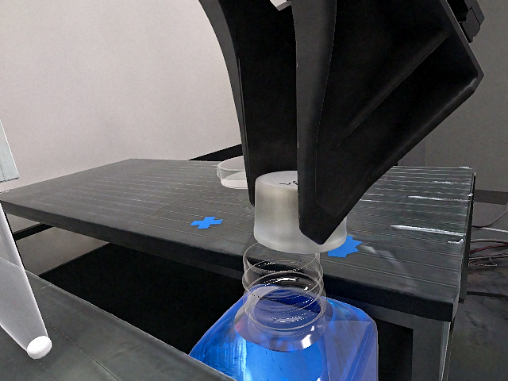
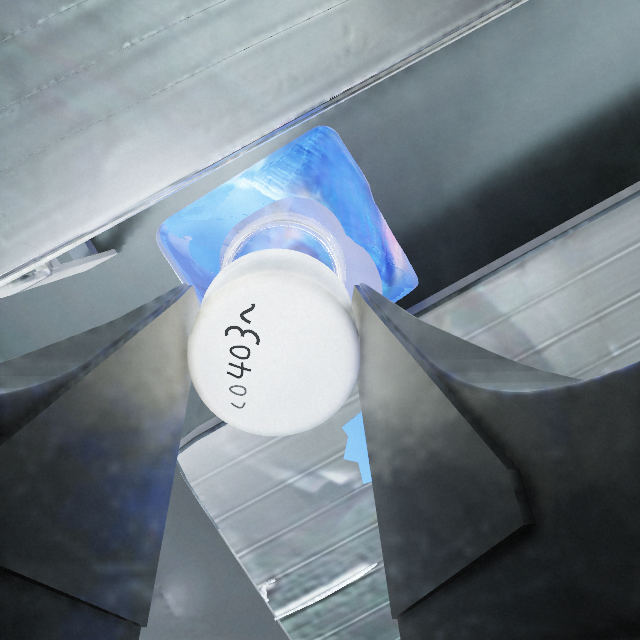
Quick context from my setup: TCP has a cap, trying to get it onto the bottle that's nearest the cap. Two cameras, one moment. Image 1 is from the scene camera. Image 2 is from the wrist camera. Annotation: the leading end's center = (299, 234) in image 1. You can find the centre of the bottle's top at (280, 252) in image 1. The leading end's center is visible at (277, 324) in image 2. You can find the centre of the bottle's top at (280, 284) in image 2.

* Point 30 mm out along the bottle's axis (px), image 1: (274, 187)
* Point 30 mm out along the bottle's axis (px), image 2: (279, 303)
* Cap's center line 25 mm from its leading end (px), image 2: (274, 359)
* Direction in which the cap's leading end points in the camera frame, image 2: [-0.05, -0.30, 0.95]
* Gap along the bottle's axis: 6.0 mm
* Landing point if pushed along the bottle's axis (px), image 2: (278, 319)
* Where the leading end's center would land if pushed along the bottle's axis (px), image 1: (300, 246)

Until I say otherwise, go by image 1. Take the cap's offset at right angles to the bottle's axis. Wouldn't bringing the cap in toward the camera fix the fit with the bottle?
Yes

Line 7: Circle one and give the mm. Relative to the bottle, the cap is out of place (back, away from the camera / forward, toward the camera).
Back, away from the camera, 4.5 mm

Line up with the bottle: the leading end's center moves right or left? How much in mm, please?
Left, 8.9 mm

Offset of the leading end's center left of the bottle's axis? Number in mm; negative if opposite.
-8.9

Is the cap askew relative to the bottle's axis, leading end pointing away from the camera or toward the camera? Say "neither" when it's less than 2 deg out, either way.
Toward

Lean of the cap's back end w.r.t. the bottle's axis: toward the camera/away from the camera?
Away

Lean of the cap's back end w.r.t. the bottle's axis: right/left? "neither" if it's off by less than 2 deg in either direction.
Right

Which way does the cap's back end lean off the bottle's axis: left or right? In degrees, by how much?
Right, 5 deg

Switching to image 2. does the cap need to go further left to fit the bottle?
no

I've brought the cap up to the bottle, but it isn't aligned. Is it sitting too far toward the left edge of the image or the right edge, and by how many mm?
The left edge, 0.8 mm
